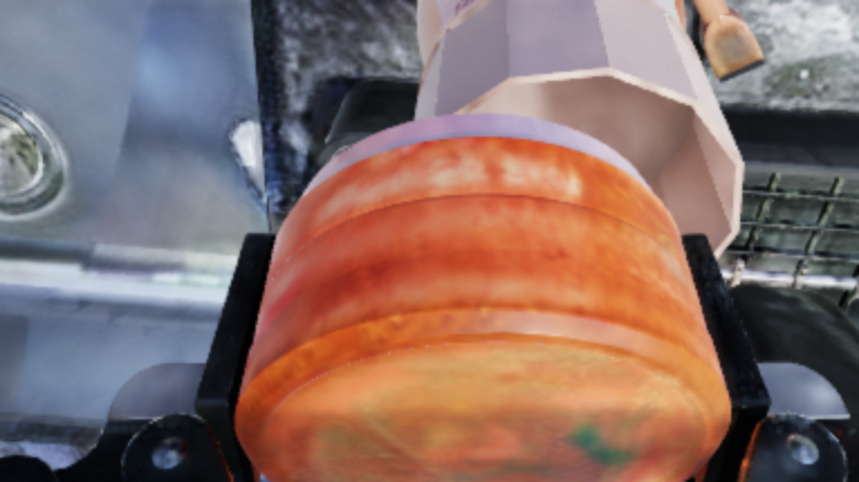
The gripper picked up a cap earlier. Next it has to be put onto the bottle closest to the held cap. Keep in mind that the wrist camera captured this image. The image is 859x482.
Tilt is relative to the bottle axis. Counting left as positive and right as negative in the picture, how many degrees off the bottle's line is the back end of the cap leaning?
-2°

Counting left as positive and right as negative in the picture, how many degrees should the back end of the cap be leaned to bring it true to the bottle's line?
2°

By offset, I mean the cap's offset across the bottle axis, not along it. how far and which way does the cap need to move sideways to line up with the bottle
18 mm right

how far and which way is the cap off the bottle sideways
18 mm left

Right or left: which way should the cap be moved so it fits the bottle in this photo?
right

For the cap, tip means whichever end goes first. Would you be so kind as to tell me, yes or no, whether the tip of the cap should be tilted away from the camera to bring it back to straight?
Yes
